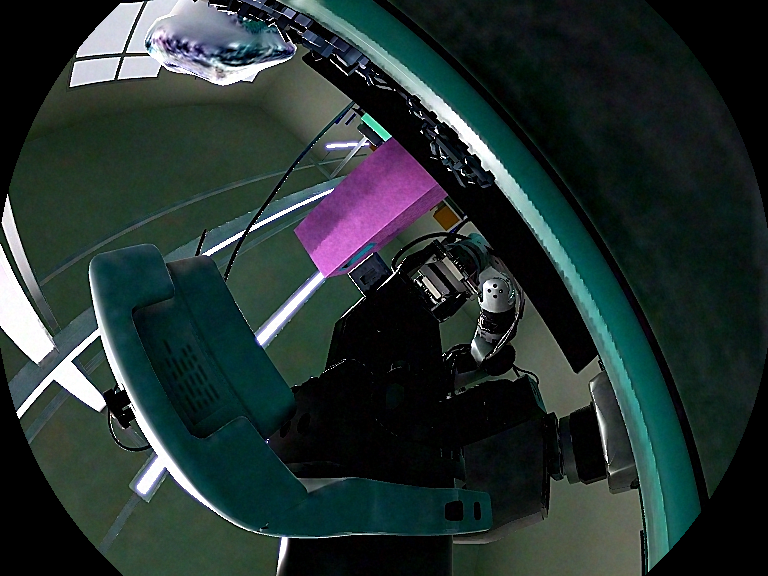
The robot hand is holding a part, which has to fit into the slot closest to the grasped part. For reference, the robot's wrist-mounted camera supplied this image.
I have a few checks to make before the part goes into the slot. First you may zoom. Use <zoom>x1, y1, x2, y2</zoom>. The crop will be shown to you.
<zoom>310, 220, 410, 320</zoom>
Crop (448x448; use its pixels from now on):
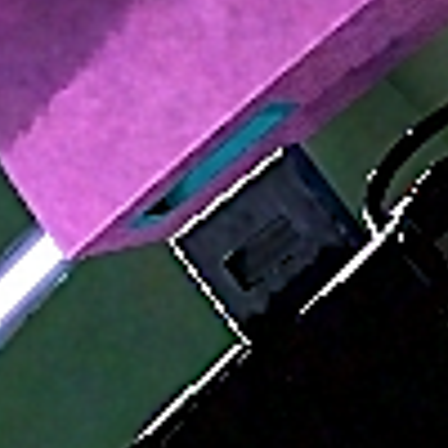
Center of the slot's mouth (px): [212, 166]
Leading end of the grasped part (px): [232, 190]
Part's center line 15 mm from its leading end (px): [307, 291]
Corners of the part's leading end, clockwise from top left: [166, 241], [281, 147], [298, 140], [186, 231]
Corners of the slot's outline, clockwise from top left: [138, 218], [259, 114], [286, 114], [169, 212]
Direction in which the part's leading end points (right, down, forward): [-0.60, -0.80, -0.04]
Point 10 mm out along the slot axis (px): [257, 231]
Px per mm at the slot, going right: 8.1
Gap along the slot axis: 5 mm
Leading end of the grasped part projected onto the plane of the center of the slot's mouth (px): [209, 158]
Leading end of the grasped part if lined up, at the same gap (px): [234, 197]
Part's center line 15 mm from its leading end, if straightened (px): [303, 293]

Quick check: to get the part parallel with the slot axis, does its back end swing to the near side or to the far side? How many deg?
Near side, 7°

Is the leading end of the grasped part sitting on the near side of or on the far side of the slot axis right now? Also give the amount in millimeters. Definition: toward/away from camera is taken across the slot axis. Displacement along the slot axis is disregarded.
Unclear from this view: somewhere between 11 mm to the near side and 0 mm. I'd look again from closer, or from another side.

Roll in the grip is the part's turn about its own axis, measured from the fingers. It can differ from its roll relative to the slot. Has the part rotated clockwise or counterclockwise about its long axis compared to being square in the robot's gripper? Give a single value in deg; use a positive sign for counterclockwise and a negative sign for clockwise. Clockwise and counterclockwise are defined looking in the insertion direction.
-5
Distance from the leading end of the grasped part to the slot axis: 4 mm
